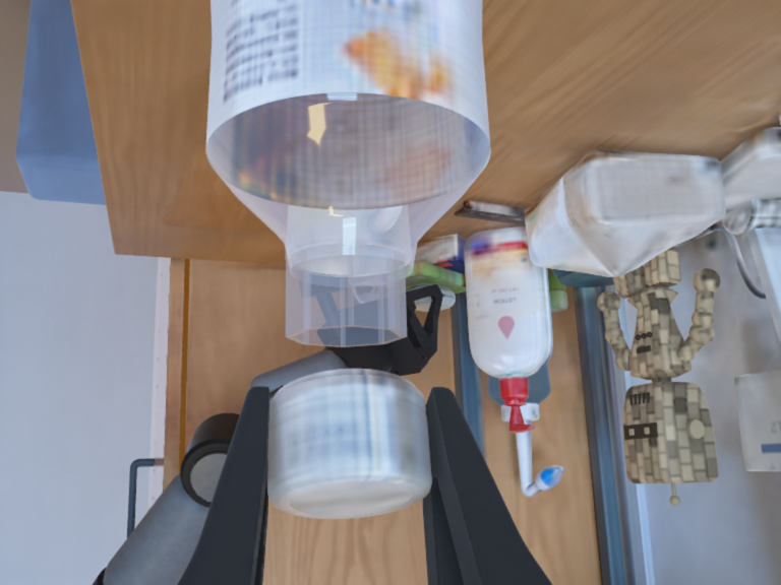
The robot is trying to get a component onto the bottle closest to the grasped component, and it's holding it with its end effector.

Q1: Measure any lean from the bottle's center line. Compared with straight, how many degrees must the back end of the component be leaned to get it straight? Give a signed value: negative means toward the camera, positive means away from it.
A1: +17°
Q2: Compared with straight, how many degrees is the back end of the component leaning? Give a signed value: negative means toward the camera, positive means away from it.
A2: -17°
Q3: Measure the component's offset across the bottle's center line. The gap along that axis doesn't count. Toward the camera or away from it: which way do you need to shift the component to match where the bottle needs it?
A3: Away
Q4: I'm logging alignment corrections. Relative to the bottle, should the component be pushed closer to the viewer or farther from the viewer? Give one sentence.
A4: It should be pushed farther from the viewer.
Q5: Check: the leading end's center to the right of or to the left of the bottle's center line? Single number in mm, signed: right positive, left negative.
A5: 0
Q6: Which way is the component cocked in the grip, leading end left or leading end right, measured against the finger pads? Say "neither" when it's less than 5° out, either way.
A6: neither
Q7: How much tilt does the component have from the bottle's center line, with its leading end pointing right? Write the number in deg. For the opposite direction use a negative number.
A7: -2
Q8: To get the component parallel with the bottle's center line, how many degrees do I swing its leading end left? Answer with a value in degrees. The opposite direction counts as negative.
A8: -2
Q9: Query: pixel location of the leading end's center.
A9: [345, 397]
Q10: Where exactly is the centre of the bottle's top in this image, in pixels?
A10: [346, 337]
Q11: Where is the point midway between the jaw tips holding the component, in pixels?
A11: [349, 399]
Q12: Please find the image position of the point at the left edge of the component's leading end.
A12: [272, 401]
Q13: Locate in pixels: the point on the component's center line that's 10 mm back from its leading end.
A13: [348, 448]
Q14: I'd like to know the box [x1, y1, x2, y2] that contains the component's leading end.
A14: [272, 365, 417, 423]
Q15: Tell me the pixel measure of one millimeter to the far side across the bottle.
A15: 0.9
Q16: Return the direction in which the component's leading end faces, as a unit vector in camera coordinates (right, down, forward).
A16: [-0.08, -0.86, 0.51]
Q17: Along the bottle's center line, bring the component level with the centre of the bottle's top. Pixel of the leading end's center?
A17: [344, 331]
